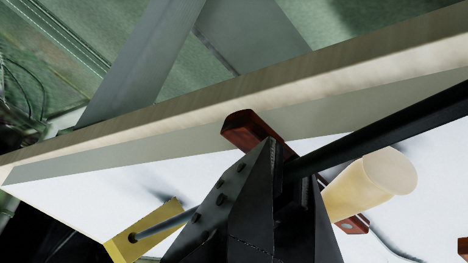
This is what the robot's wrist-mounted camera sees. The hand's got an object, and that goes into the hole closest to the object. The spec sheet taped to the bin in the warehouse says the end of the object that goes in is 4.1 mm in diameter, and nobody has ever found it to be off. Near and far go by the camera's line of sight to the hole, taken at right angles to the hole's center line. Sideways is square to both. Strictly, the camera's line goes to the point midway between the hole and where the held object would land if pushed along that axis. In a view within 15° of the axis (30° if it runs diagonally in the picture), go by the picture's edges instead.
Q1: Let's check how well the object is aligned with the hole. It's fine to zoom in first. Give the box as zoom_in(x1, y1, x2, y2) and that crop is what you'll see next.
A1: zoom_in(80, 163, 180, 263)
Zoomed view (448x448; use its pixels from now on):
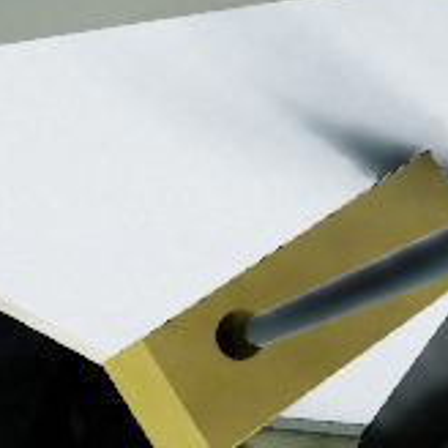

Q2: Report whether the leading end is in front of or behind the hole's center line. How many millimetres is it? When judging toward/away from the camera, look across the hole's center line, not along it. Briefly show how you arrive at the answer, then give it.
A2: Leading end at [257, 331], hole at [240, 334]
Gap along the axis ≈ 13.9 mm
Pushed straight in, it lands at [227, 347]
Its miss has a component of 16.9 px toward the viewer
Scale that way ≈ 7.66 px/mm
Offset = 16.9 / 7.66 = 2.2 mm
=> 2.2 mm in front

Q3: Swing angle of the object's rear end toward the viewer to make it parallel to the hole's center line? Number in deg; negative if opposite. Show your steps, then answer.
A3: Leading end at [257, 331]
30 mm back along its center line: [352, 291]
If it were straight, that would be at [333, 292]
The difference has a component of 17.4 px away from the viewer
At about 8.62 px/mm, that's 17.4 / 8.62 = 2.0 mm
Its rear end leans asin(2.0 / 30) = 4° that way, so its leading end points toward the viewer
=> +4
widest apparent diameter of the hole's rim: 51 px
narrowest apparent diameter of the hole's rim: 49 px
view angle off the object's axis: 22 degrees
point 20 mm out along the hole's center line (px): [285, 311]
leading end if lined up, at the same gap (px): [271, 318]
